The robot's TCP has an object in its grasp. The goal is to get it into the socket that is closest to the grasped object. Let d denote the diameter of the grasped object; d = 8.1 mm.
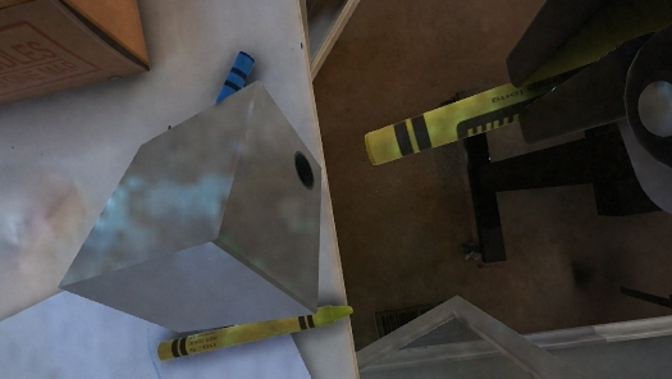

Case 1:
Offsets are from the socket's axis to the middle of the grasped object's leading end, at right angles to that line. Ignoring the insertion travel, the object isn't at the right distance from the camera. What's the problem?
It's too far from the camera.
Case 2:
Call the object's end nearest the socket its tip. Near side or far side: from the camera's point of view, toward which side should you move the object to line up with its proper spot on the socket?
Near side
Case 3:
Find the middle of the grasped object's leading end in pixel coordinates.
[369, 150]
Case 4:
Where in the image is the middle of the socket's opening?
[304, 170]
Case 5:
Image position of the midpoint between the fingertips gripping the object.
[577, 82]
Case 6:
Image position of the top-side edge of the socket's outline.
[298, 153]
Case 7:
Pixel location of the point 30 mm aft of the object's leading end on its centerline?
[509, 103]
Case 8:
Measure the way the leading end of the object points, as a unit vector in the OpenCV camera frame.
[-0.88, 0.24, 0.42]
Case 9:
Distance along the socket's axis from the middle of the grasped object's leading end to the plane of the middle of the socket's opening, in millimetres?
16.6 mm
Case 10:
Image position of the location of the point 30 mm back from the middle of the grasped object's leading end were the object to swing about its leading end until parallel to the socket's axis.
[508, 99]
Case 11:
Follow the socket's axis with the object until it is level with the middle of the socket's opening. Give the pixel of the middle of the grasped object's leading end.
[311, 171]
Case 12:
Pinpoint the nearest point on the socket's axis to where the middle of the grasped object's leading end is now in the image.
[365, 148]
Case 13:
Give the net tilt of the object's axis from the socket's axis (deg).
2 degrees
